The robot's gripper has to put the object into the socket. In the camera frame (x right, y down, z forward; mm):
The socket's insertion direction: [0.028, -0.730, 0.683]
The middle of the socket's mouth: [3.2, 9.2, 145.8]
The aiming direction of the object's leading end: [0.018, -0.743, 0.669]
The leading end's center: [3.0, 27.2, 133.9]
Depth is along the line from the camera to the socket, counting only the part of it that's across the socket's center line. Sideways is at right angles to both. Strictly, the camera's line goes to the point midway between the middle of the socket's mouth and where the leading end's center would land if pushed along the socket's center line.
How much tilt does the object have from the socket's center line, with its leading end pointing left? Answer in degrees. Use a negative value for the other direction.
1
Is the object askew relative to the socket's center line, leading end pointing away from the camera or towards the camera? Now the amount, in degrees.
towards, 1°
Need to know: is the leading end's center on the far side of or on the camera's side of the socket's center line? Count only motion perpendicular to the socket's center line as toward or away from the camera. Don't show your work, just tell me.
far side
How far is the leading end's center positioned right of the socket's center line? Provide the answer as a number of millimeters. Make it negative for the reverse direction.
0.3
